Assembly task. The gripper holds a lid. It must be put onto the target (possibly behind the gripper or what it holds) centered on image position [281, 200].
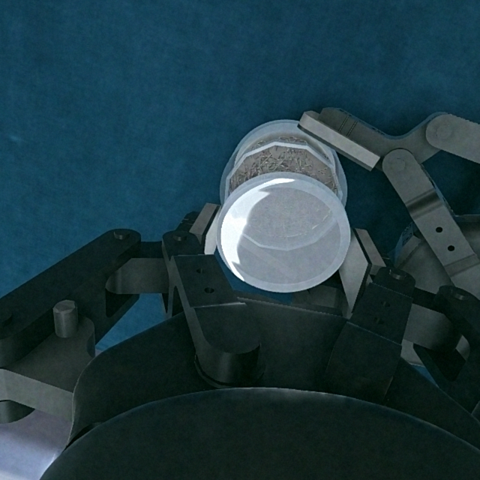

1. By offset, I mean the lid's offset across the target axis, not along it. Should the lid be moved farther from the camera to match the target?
No

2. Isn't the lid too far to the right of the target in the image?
Yes

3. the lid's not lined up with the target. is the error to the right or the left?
to the right

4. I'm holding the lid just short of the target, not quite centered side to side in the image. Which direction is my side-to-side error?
Rightward.
